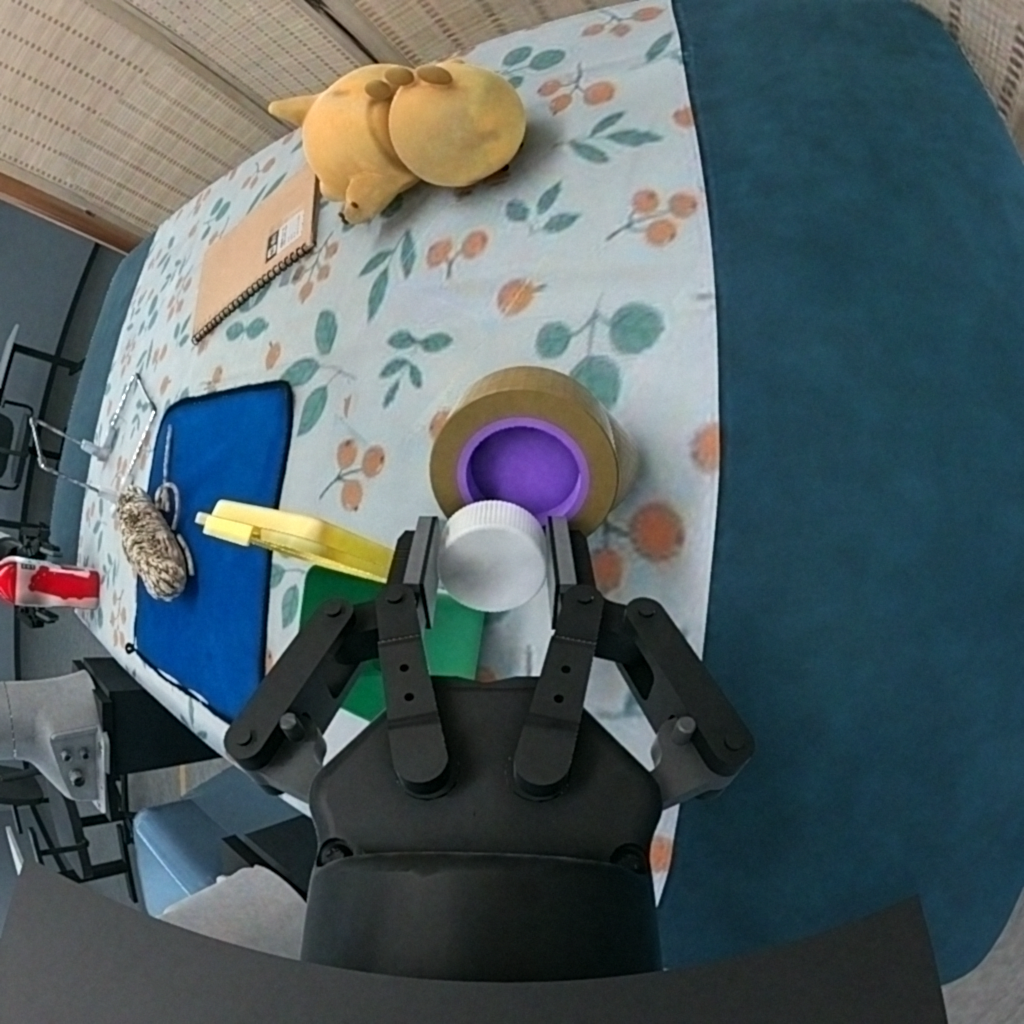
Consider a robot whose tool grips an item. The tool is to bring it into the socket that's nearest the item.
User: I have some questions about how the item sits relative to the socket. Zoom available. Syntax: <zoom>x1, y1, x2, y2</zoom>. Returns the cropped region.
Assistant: <zoom>330, 320, 700, 690</zoom>
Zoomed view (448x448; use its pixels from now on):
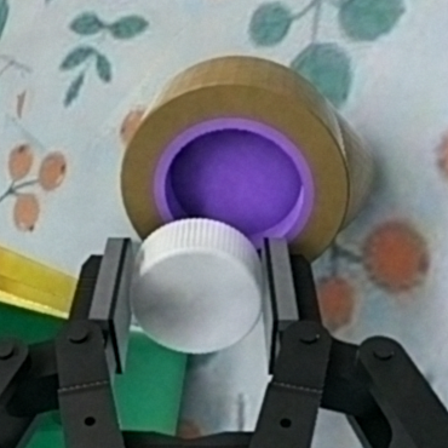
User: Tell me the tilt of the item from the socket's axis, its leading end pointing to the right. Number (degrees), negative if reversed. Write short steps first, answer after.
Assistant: Leading end at (197, 273)
10 mm back along its center line: (196, 292)
If it were straight, that would be at (193, 291)
The difference has a component of 3.4 px to the right
At about 3.27 px/mm, that's 3.4 / 3.27 = 1.0 mm
Its tail end leans asin(1.0 / 10) = 6° that way, so its leading end points to the left
=> -6
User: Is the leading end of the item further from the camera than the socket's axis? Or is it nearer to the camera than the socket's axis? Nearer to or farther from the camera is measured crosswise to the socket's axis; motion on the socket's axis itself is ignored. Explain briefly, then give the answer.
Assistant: Leading end at (197, 273), socket at (233, 193)
Gap along the axis ≈ 2.5 mm
Pushed straight in, it lands at (198, 268)
Its miss has a component of 80.9 px further from the camera
Scale that way ≈ 2.75 px/mm
Offset = 80.9 / 2.75 = 29.4 mm
=> Further
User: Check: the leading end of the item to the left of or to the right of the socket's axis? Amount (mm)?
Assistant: Left, 5.6 mm
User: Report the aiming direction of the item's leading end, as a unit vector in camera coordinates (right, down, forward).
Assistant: [0.00, -0.53, 0.85]
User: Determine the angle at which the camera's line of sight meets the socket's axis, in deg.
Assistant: 28°
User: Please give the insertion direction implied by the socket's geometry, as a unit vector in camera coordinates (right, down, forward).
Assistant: [0.10, -0.51, 0.85]
